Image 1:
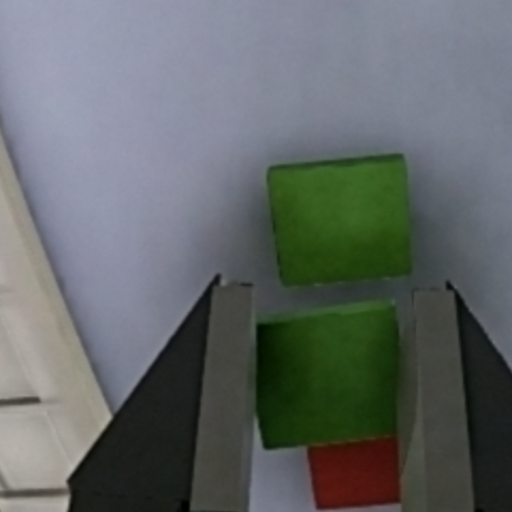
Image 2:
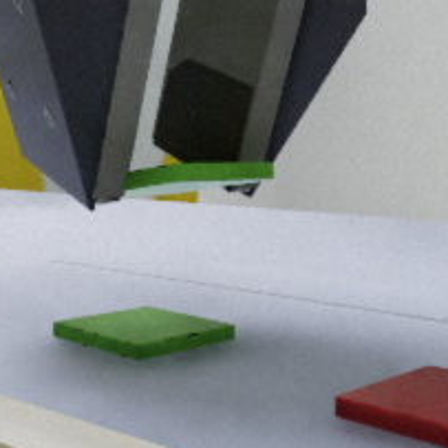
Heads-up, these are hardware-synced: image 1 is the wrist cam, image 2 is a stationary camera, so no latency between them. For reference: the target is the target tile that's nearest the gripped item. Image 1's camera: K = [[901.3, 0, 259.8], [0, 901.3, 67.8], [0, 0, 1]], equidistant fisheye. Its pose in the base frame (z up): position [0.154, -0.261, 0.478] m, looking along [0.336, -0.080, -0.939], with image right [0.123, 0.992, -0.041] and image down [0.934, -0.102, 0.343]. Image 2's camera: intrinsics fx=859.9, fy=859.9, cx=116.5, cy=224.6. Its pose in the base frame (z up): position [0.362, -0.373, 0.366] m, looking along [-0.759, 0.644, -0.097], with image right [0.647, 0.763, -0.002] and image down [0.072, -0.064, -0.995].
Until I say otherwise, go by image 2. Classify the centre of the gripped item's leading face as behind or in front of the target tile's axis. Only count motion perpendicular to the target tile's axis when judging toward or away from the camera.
In front
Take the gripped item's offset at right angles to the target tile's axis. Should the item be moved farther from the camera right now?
Yes
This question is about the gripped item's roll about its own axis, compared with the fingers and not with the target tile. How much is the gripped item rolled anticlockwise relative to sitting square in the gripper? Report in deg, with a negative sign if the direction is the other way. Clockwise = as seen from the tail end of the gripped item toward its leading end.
10
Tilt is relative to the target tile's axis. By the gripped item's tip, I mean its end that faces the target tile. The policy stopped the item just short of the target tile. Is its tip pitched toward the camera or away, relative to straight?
Its tip is pitched toward the camera.
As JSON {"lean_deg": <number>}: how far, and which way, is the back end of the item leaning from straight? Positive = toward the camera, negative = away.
{"lean_deg": -7}
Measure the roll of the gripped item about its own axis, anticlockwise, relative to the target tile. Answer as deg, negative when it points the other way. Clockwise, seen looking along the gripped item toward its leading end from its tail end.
3
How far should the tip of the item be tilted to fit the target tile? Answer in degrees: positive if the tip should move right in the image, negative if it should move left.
-6°
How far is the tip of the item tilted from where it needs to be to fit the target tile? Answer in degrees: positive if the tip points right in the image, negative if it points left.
+6°
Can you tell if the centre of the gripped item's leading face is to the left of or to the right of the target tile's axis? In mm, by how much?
5.6 mm right
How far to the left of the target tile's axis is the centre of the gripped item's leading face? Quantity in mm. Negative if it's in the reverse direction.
-5.6
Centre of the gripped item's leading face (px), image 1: (326, 373)
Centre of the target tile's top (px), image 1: (341, 226)
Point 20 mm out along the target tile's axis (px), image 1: (346, 285)
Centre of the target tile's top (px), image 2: (143, 323)
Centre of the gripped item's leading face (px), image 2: (173, 189)
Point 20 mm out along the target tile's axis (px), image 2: (143, 221)
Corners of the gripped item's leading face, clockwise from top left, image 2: (71, 199), (176, 182), (276, 178), (171, 194)
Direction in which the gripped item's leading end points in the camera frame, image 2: [0.10, 1.00, -0.02]
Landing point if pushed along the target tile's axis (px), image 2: (173, 338)
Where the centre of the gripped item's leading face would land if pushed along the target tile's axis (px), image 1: (323, 286)
